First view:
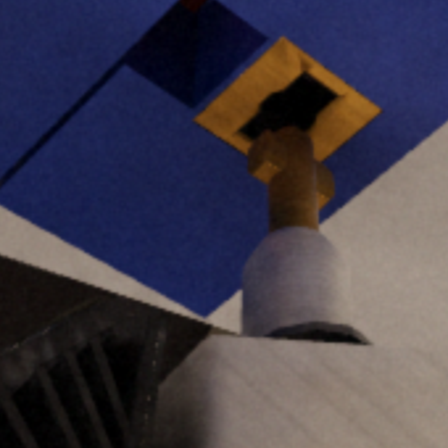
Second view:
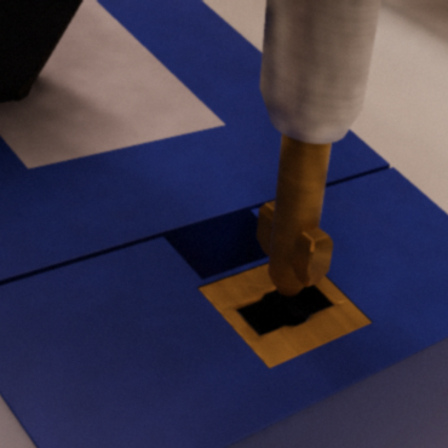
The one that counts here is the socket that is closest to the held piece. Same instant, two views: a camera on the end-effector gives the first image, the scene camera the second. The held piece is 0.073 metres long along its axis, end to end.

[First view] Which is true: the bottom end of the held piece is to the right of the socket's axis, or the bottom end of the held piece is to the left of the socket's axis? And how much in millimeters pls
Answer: right, 0.1 mm

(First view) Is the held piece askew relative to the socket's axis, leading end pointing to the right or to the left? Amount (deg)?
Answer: 0 deg

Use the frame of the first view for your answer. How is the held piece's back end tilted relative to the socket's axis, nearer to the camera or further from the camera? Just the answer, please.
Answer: nearer

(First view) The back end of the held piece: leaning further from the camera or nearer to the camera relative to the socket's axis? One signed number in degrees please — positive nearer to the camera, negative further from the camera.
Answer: 5
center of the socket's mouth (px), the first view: (288, 115)
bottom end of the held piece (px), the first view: (289, 134)
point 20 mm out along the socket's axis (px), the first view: (292, 218)
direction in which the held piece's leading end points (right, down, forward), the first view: [-0.10, -0.59, 0.80]
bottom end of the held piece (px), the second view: (287, 290)
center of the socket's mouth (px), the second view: (286, 305)
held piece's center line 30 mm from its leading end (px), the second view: (313, 86)
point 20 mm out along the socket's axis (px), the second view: (298, 190)
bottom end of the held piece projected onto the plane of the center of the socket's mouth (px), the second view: (286, 307)
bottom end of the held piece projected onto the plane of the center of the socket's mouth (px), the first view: (288, 118)

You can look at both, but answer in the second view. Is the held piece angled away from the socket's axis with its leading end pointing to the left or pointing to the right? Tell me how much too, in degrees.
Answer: left, 1 deg

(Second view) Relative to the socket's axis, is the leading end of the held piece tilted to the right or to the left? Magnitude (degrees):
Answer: left, 1 deg
